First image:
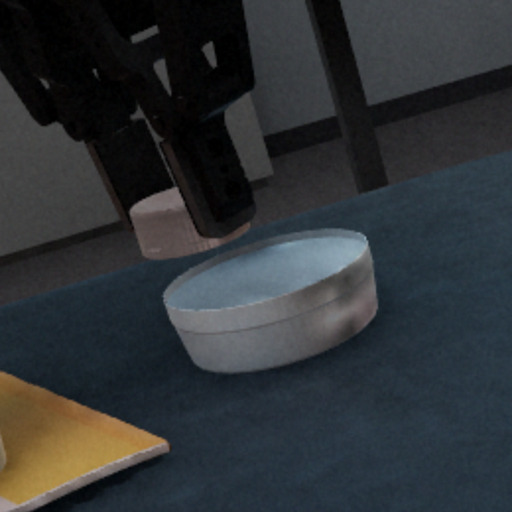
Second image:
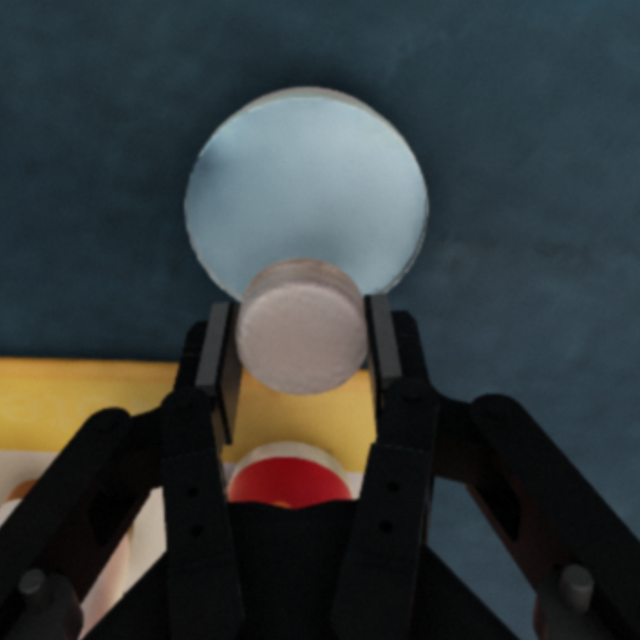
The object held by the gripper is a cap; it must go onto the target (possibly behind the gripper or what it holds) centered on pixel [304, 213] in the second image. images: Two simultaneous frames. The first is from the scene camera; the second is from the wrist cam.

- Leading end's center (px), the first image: (197, 239)
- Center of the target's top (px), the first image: (268, 275)
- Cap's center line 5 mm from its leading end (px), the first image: (193, 226)
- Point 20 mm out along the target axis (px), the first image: (253, 226)
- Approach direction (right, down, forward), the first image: [0.21, 0.91, 0.36]
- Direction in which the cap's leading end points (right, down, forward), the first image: [0.20, 0.92, 0.34]
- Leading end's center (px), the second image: (302, 312)
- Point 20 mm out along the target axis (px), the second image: (304, 239)
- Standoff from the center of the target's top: 23.8 mm
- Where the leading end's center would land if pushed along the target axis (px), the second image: (303, 275)
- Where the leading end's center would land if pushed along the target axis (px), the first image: (217, 300)

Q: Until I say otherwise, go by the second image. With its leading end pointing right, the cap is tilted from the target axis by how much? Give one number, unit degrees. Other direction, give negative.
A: 1

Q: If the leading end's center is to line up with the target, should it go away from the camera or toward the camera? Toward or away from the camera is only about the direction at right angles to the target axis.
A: Toward

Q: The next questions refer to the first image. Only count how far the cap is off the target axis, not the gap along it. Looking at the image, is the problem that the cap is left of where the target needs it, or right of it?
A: It's left of it.

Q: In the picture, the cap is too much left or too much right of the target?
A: Too much left
